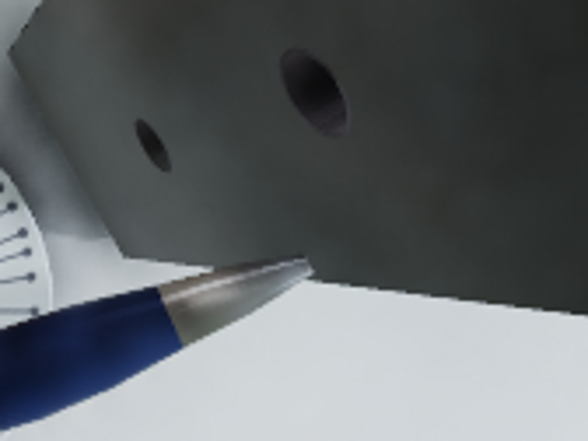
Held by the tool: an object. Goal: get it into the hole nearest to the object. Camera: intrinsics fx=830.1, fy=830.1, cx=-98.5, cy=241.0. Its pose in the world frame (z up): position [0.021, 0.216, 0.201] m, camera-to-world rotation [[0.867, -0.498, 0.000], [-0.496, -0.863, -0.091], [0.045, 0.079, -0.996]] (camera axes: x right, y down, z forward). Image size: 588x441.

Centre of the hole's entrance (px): (313, 93)
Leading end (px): (307, 263)
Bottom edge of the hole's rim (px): (340, 131)
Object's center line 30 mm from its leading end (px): (47, 363)
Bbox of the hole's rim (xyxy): [283, 53, 346, 133]
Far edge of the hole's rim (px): (296, 107)
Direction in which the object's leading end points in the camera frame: [0.87, -0.40, -0.29]
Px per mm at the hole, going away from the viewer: 4.9
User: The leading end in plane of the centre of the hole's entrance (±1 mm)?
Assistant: No
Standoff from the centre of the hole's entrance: 9.3 mm
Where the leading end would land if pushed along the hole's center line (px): (383, 220)
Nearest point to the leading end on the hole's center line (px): (237, 137)
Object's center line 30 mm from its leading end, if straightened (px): (62, 405)
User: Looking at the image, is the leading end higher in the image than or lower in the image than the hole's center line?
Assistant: Lower
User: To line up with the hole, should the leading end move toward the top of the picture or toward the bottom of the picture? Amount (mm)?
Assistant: Up, 15.0 mm
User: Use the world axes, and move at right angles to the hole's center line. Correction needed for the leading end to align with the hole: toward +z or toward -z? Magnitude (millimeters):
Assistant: -z, 0.9 mm
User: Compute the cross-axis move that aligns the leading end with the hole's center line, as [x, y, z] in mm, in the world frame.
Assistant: [0.0, 15.4, -0.9]
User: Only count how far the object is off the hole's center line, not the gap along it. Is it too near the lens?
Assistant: No
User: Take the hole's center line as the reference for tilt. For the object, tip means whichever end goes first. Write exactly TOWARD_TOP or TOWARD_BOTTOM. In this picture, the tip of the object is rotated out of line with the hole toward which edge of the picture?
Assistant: TOWARD_BOTTOM
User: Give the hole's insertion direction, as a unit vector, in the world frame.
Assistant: [1.00, 0.00, 0.00]
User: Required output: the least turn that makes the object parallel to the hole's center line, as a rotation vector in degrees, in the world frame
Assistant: [0, 17, 4]
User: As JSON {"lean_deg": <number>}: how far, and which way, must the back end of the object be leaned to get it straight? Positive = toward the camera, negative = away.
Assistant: {"lean_deg": 16}
